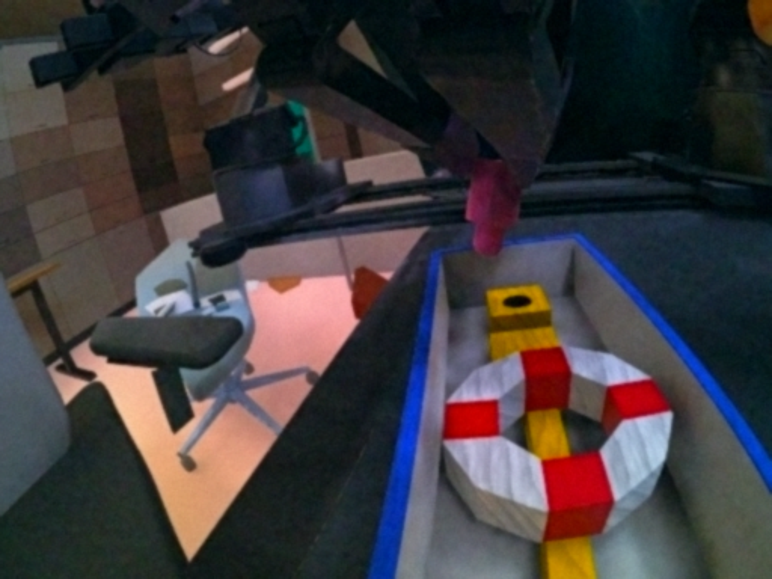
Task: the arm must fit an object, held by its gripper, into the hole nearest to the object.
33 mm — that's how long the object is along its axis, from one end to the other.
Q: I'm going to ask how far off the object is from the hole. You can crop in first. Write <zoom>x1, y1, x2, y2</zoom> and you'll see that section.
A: <zoom>370, 130, 570, 330</zoom>
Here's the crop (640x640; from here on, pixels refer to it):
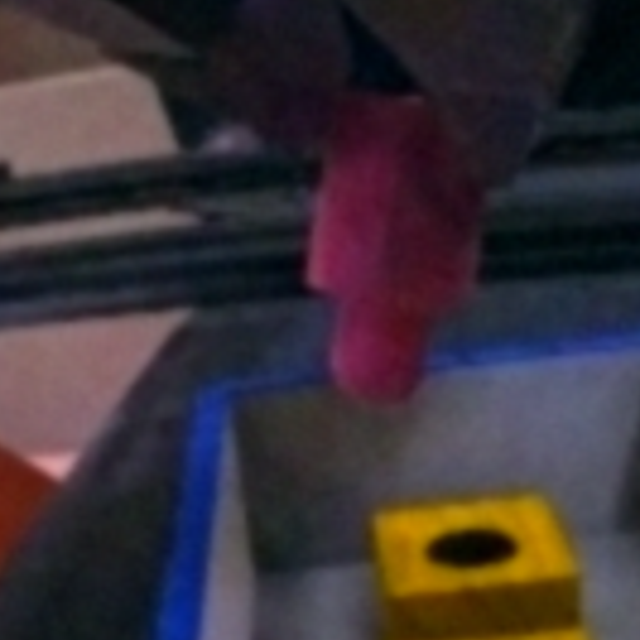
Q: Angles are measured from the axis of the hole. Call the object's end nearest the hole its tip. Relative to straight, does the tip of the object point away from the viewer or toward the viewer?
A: toward
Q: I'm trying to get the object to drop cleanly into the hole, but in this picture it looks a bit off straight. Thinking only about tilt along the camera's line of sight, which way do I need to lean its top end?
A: Toward the camera
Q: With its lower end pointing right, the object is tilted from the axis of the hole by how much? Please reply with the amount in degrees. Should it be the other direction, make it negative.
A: -15
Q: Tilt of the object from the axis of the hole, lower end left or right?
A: Left
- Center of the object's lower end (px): x=372, y=395
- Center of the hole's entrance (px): x=471, y=542
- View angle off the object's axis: 79°
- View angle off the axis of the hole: 64°
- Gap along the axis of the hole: 19 mm
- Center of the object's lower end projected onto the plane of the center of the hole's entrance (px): x=387, y=549
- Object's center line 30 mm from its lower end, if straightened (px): x=338, y=129
